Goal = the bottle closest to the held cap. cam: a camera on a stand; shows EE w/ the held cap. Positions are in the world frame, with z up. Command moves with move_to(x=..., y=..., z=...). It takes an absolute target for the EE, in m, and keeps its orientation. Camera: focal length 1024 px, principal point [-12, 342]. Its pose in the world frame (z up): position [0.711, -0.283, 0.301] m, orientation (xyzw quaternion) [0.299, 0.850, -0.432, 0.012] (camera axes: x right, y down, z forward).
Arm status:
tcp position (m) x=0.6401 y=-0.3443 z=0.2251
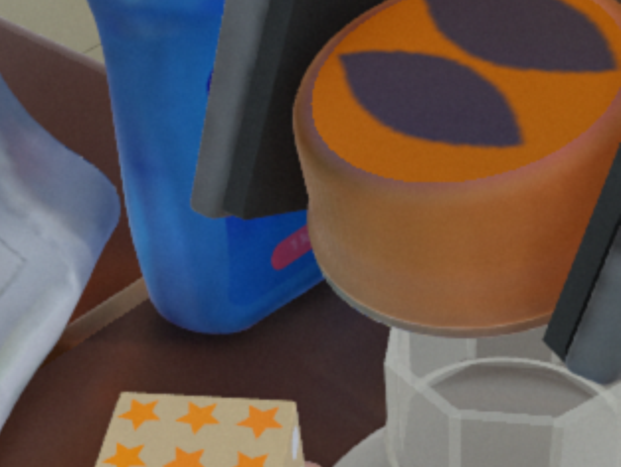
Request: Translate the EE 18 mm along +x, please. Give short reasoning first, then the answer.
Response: Now at x=0.6401 y=-0.3443 z=0.2251
Move by x=0.0180 y=0.0000 z=0.0000
x: 0.6401 + 0.0180 = 0.6581
y: -0.3443 + 0.0000 = -0.3443
z: 0.2251 + 0.0000 = 0.2251
Answer: move_to(x=0.6581, y=-0.3443, z=0.2251)

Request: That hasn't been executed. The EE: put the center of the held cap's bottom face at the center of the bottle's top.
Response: move_to(x=0.6389, y=-0.3398, z=0.2085)
